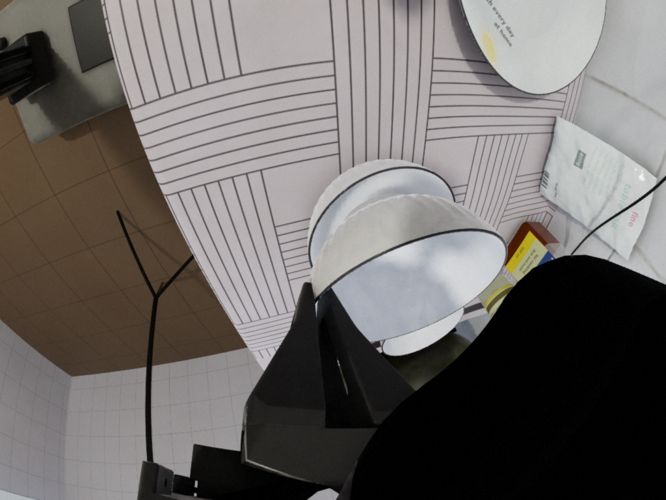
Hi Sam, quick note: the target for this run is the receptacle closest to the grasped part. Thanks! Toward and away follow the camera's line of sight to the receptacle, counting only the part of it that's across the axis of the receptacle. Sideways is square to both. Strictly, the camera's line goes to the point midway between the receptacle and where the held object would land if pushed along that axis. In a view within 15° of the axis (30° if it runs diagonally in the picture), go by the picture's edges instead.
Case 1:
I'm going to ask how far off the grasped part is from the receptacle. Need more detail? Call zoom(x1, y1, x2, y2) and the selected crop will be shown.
zoom(140, 30, 470, 360)
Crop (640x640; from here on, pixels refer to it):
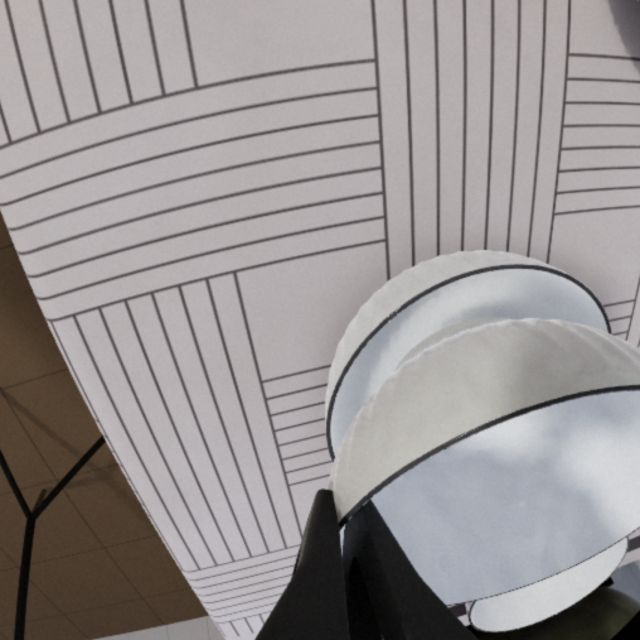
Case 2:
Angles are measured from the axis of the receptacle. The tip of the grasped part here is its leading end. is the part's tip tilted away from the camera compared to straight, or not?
no
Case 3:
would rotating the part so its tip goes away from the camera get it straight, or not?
yes
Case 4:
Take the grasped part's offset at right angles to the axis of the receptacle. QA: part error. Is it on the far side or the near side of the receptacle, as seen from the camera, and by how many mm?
Near side, 24.2 mm
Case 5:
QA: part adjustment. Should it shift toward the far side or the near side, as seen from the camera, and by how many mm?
Far side, 24.2 mm
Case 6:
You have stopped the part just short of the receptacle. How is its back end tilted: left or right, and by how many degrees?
Left, 7.3°
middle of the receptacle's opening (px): [481, 406]
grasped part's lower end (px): [467, 378]
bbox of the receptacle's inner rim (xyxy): [330, 268, 609, 507]
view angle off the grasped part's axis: 53.1 degrees
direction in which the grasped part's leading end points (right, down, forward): [-0.22, -0.78, 0.58]
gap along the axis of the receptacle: 7.7 mm
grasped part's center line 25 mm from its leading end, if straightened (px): [500, 430]
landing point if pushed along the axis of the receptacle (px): [458, 365]
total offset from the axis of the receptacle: 24.2 mm
